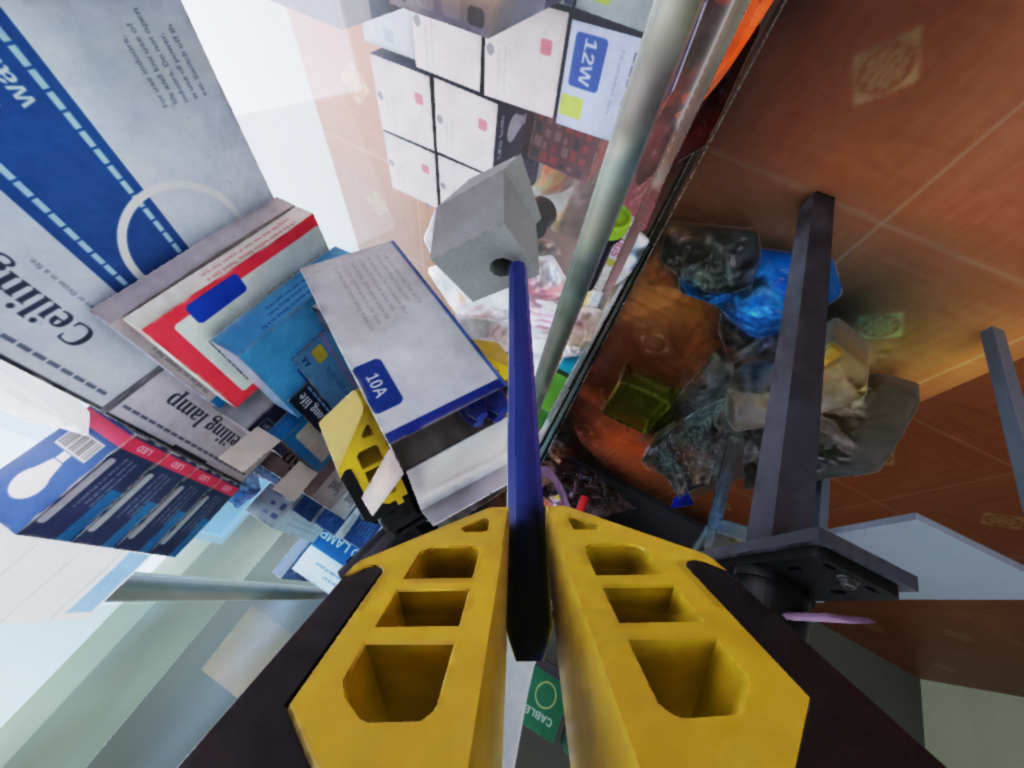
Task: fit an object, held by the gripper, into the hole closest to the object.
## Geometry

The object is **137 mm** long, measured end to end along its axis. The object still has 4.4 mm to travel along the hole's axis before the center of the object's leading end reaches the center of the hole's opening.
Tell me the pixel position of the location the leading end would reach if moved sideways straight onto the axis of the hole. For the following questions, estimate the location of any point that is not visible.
[502, 274]
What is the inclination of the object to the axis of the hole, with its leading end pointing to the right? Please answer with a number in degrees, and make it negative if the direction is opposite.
0
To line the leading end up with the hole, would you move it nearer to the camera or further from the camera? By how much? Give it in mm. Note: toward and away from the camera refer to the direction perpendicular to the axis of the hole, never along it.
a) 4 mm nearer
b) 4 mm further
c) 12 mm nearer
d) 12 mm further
b
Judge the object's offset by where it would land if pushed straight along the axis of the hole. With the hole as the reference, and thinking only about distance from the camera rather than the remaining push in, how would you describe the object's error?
Closer to the camera than the target
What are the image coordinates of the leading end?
[517, 268]
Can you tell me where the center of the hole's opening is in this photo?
[502, 267]
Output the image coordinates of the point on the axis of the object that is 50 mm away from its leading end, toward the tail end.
[520, 354]
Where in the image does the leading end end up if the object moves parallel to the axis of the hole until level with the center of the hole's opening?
[517, 261]
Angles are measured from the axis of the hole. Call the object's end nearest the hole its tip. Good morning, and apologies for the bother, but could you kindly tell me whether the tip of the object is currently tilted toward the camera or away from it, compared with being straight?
Away
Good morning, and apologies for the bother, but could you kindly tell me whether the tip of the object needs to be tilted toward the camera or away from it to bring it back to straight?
Toward
